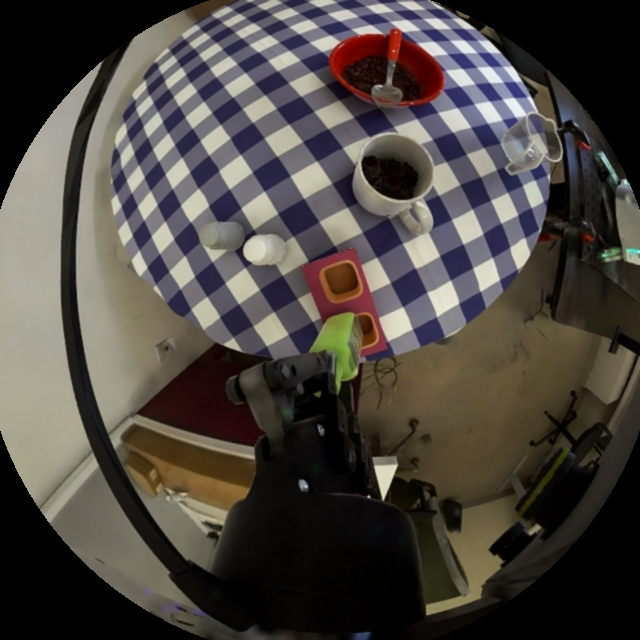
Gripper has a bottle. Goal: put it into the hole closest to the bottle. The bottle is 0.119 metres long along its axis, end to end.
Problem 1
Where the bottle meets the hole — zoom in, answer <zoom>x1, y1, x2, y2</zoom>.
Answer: <zoom>310, 270, 420, 380</zoom>
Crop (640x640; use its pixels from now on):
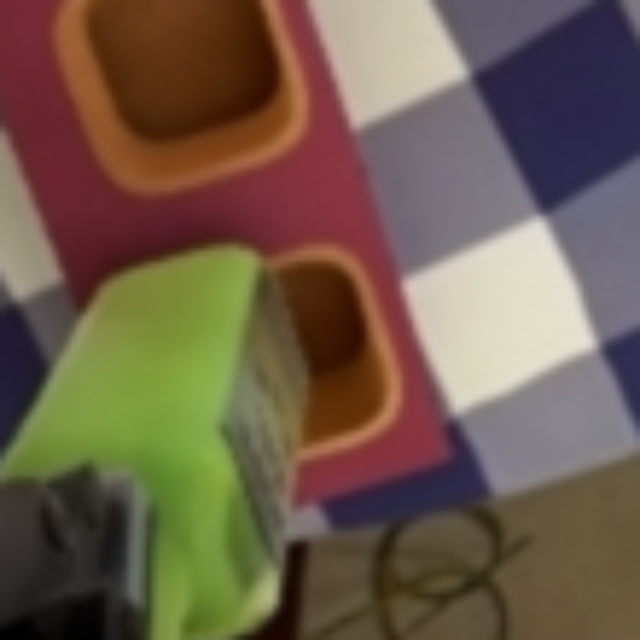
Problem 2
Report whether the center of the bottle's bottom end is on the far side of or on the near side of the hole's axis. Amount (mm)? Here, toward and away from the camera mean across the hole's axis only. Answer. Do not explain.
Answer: 10.5 mm to the near side
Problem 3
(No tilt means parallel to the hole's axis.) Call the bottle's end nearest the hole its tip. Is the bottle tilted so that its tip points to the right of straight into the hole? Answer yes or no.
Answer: yes
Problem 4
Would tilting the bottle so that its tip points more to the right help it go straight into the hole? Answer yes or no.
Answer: no
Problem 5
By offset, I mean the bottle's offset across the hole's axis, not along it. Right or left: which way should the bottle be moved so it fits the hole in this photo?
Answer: right
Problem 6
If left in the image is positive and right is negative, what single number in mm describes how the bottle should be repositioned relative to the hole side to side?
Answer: -17.1 mm
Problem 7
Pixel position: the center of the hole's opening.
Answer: (286, 362)
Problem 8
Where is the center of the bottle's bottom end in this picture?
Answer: (202, 342)
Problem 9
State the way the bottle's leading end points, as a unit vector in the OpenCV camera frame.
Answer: [0.23, -0.37, 0.90]
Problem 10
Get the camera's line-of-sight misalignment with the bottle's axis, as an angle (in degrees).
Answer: 25
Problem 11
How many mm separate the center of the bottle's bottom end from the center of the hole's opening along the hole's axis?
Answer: Can't tell exactly from this far: about 0 to 29 mm. A closer look would help.
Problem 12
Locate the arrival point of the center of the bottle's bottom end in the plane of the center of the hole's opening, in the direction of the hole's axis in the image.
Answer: (202, 325)
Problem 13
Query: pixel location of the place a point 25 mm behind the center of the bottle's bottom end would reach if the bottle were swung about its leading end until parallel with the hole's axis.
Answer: (203, 388)
